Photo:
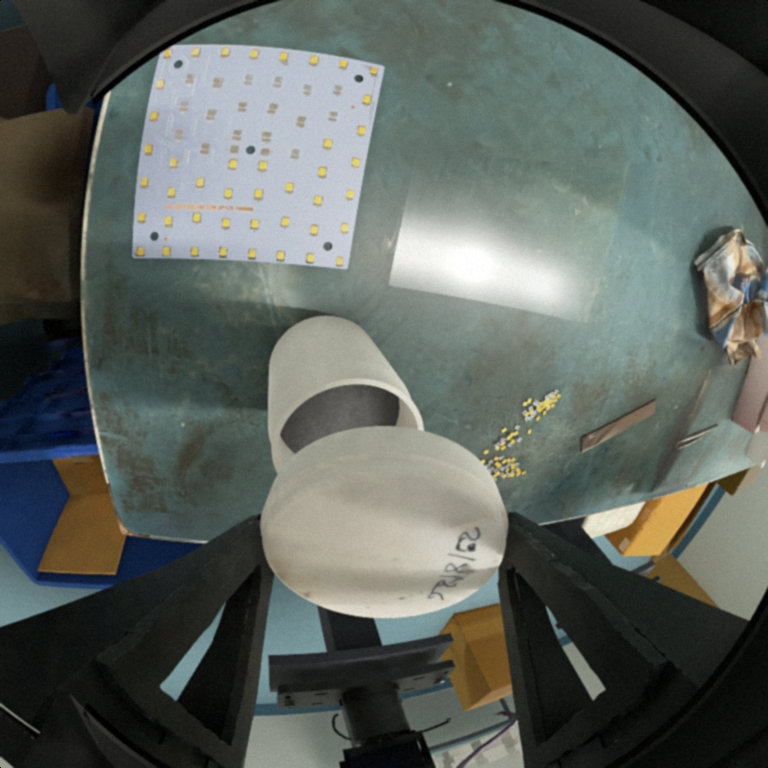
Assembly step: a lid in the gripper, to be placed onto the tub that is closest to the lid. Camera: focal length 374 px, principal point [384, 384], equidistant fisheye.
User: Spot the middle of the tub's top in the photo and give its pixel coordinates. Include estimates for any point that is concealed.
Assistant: [350, 449]
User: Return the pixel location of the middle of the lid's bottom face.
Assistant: [384, 519]
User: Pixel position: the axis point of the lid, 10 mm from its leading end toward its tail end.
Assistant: [384, 547]
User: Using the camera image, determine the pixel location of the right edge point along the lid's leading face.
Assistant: [498, 497]
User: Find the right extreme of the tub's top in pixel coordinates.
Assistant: [423, 423]
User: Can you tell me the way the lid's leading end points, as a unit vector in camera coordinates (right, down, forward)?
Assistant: [0.01, -0.46, 0.89]
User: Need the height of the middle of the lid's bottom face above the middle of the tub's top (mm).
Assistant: 34
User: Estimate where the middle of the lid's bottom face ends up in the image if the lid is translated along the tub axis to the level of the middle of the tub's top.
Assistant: [357, 447]
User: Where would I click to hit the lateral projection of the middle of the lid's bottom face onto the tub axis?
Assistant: [374, 521]
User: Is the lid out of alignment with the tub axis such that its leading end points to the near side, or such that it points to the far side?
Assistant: Far side
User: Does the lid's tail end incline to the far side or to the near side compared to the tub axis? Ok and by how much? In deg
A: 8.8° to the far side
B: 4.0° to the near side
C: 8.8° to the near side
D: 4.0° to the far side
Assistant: B
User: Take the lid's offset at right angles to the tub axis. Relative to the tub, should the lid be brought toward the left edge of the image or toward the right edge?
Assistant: It should be brought toward the left edge.
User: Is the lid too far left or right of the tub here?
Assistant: right
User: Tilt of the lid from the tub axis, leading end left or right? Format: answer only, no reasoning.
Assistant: Right
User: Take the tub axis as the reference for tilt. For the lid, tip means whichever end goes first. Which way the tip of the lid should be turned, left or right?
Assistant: It should be turned to the left.
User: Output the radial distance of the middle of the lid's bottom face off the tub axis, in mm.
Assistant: 3
